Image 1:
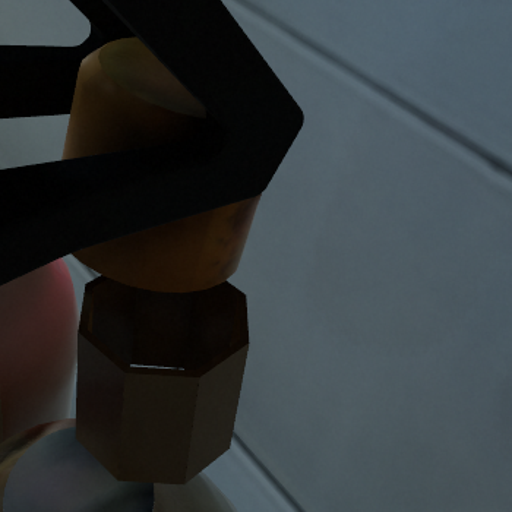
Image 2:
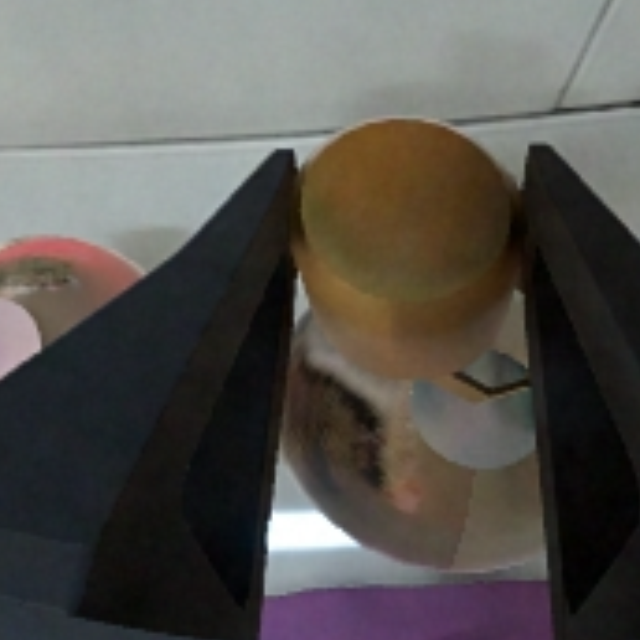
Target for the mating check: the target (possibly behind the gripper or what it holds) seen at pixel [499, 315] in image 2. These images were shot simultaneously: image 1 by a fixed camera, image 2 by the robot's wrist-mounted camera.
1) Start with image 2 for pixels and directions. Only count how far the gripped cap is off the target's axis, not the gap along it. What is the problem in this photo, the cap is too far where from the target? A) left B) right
A

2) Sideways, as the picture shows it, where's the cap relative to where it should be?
Too far left

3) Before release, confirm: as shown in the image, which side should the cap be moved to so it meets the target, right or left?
Right

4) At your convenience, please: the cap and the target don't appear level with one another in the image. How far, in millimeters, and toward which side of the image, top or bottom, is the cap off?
Toward the top, 4.4 mm

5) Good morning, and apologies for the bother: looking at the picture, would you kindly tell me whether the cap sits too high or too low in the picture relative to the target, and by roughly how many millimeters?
Too high, by 4.4 mm

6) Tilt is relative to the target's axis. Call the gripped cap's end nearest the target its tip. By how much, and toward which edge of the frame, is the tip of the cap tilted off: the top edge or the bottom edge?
11° toward the bottom edge

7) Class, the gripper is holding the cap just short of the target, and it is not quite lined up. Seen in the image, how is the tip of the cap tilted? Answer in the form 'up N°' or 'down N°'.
down 11°
